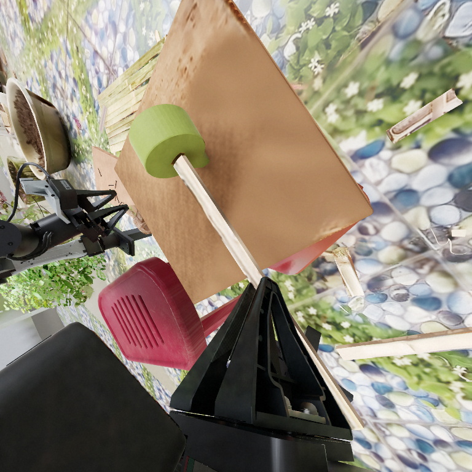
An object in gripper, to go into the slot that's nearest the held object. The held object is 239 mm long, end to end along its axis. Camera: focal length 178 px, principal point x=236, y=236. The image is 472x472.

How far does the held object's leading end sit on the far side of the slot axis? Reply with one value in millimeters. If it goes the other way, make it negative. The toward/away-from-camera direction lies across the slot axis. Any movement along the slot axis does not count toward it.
0.0
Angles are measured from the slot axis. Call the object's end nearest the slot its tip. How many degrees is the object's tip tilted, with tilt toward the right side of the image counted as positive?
-3°
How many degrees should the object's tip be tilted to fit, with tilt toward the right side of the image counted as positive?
3°
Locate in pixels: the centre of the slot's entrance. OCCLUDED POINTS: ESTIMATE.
x=177, y=158
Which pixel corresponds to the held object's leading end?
x=178, y=161
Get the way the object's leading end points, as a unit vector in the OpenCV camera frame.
[-0.55, -0.83, 0.04]
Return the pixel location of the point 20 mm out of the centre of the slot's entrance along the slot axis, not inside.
x=189, y=180
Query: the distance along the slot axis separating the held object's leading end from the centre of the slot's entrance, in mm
2.2
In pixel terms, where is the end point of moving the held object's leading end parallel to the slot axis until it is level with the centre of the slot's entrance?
x=177, y=158
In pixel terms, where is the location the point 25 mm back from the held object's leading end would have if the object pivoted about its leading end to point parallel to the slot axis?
x=194, y=188
